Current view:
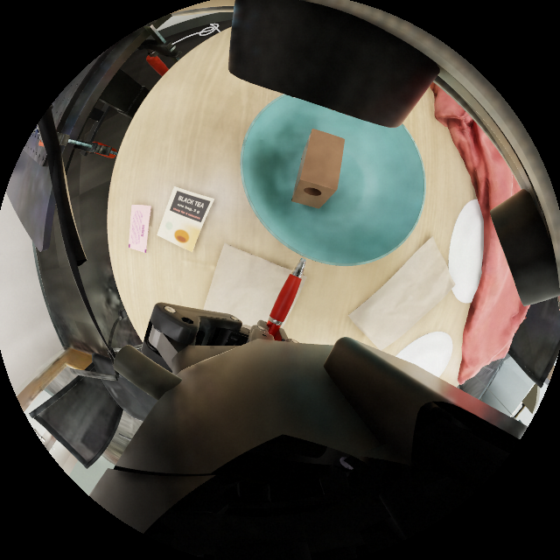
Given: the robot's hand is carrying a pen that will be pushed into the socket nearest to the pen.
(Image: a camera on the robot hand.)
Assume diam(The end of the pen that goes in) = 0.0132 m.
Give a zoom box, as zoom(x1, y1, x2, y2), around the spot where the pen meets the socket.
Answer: zoom(240, 160, 400, 320)
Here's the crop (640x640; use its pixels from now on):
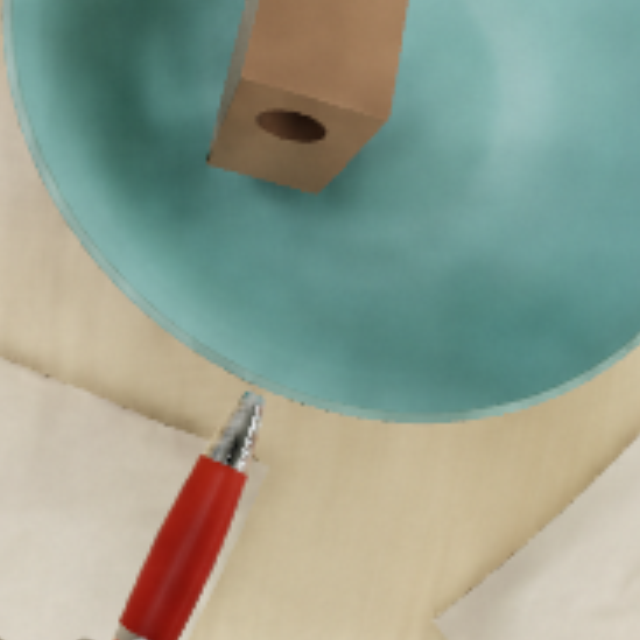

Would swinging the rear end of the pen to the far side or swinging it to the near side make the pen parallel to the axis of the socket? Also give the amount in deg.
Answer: 1 degree to the near side

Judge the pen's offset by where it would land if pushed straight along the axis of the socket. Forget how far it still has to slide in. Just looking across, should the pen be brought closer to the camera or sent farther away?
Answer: closer

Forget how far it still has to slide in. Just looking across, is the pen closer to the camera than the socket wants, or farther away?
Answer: farther away
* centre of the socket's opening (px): (291, 126)
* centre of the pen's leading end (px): (256, 394)
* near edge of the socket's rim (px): (293, 111)
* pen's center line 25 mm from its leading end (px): (203, 510)
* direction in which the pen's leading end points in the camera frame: [0.41, -0.91, -0.07]
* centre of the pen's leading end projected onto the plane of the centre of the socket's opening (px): (312, 137)
